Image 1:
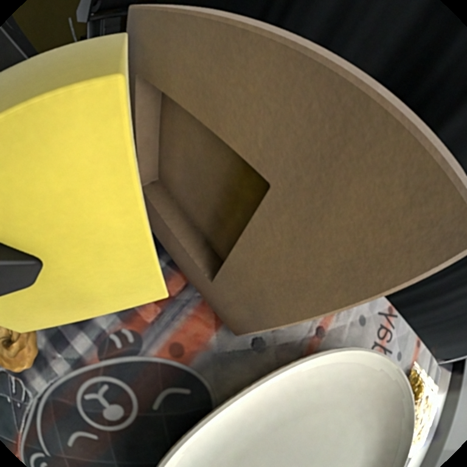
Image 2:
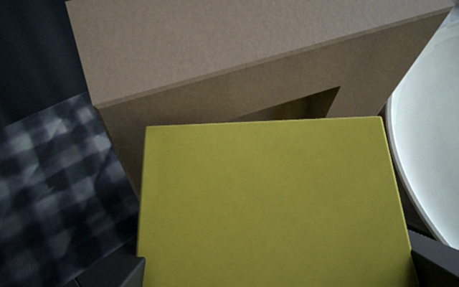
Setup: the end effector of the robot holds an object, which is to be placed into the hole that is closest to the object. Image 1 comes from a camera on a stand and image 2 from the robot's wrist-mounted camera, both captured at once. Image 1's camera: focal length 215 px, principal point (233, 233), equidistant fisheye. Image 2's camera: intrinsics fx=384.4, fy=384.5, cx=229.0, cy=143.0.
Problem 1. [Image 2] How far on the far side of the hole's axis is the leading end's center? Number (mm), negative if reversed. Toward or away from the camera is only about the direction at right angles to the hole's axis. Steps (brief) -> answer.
Image 2: leading end at (258, 164), hole at (246, 156)
Image 1: leading end at (136, 156), hole at (173, 187)
Let g be the gap along the axis, d the offset away from image 2's camera, and s the offset to the right in image 2
s ≈ 2.4 mm
In image 2 it looks 3.9 mm out along the axis: 0.92 g + 0.38 d = 3.9
In image 1 it looks -12.0 mm across the axis (down is positive): 0.78 d + 0.63 s = -12.0
Solving: g = 11.4 mm, d = -17.3 mm
=> -17.3

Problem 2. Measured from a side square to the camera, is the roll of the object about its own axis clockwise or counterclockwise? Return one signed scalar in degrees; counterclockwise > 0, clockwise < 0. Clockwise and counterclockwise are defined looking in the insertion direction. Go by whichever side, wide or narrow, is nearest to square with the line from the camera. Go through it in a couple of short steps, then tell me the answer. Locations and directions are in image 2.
Across its leading end, its midline runs from (166, 168) to (351, 160)
Square to the camera, that would run from (167, 170) to (352, 158)
So it's rolled about 3° clockwise
=> -3

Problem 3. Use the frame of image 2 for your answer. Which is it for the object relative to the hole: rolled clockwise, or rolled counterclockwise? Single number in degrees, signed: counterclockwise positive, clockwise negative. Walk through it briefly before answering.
Across its leading end, its midline runs from (166, 168) to (351, 160)
Matched to the hole, that would run from (164, 165) to (348, 164)
So it's rolled about 5° counterclockwise
=> 5

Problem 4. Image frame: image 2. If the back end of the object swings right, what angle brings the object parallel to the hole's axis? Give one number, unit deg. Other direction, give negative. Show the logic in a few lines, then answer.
Leading end at (258, 164)
30 mm back along its center line: (265, 263)
If it were straight, that would be at (299, 255)
The difference has a component of 35.0 px left
At about 3.54 px/mm, that's 35.0 / 3.54 = 9.9 mm
Its back end leans asin(9.9 / 30) = 19° that way, so its leading end points right
=> 19

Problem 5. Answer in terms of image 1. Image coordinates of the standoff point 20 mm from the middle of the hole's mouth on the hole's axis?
(120, 214)

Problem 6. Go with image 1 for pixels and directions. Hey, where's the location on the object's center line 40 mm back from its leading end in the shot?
(9, 195)

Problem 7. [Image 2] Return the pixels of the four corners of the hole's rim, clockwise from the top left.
(159, 141), (341, 85), (301, 165), (175, 209)

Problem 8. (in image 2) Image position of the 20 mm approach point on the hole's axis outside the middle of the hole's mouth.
(268, 205)

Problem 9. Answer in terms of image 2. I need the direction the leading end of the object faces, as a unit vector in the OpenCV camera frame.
[-0.03, -0.91, 0.42]

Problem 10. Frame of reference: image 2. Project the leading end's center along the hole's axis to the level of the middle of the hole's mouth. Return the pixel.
(244, 135)

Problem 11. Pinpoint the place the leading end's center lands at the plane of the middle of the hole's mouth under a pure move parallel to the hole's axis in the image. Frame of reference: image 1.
(172, 142)
